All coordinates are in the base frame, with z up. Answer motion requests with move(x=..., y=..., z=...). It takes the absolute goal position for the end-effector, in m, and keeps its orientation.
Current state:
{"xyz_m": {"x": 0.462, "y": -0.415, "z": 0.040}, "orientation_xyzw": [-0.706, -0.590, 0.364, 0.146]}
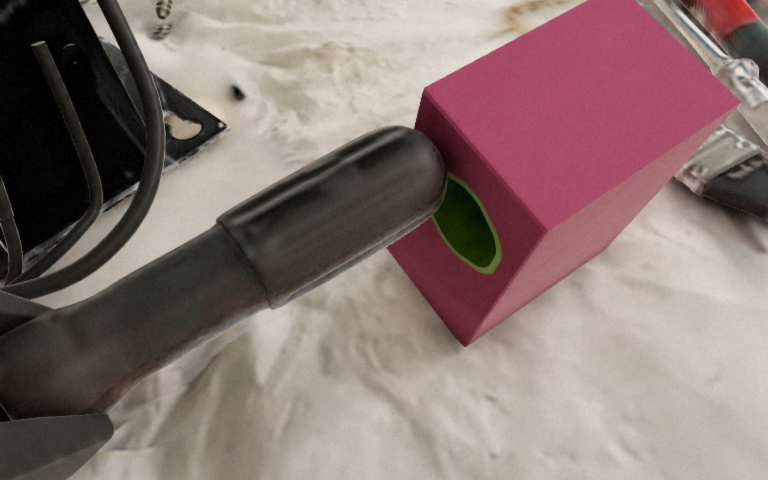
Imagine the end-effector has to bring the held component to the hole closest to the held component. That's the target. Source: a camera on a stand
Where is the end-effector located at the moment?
{"x": 0.462, "y": -0.415, "z": 0.040}

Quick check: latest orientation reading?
[-0.706, -0.590, 0.364, 0.146]

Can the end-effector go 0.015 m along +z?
move(x=0.462, y=-0.415, z=0.055)
